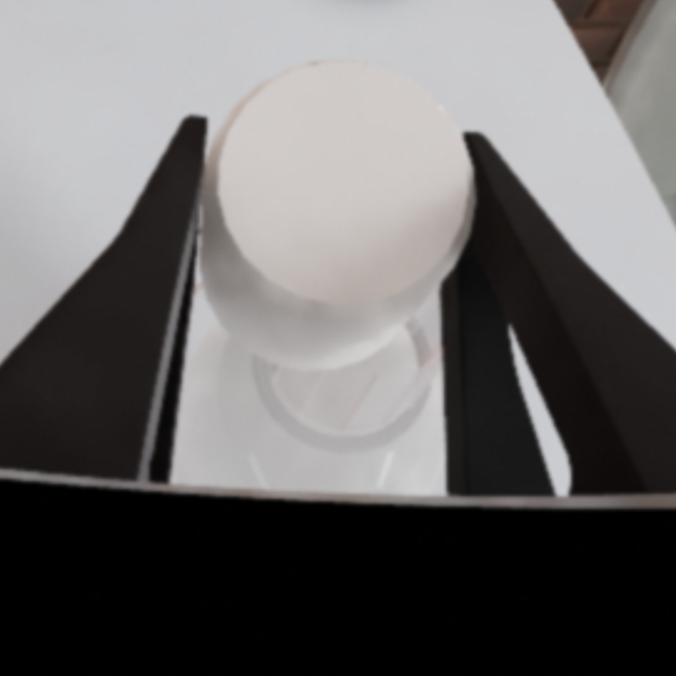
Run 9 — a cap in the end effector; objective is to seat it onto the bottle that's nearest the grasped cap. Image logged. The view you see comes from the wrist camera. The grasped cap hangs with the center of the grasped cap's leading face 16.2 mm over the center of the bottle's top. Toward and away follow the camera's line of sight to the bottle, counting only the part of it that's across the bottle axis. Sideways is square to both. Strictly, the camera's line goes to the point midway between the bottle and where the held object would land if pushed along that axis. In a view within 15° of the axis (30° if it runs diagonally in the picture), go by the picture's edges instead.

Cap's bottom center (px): (315, 251)
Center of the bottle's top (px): (381, 295)
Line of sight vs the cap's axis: 19.8 degrees
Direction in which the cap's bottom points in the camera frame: [-0.17, 0.35, 0.92]
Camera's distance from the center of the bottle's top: 16.4 cm
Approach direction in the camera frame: [-0.26, 0.55, 0.79]
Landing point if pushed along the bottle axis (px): (295, 301)
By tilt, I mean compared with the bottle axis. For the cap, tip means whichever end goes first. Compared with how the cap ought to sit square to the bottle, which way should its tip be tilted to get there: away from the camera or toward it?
Toward it
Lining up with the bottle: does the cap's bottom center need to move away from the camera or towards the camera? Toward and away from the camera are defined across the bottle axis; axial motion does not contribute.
Away
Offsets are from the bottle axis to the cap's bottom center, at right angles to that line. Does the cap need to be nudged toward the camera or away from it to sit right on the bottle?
Away from it
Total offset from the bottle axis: 16 mm
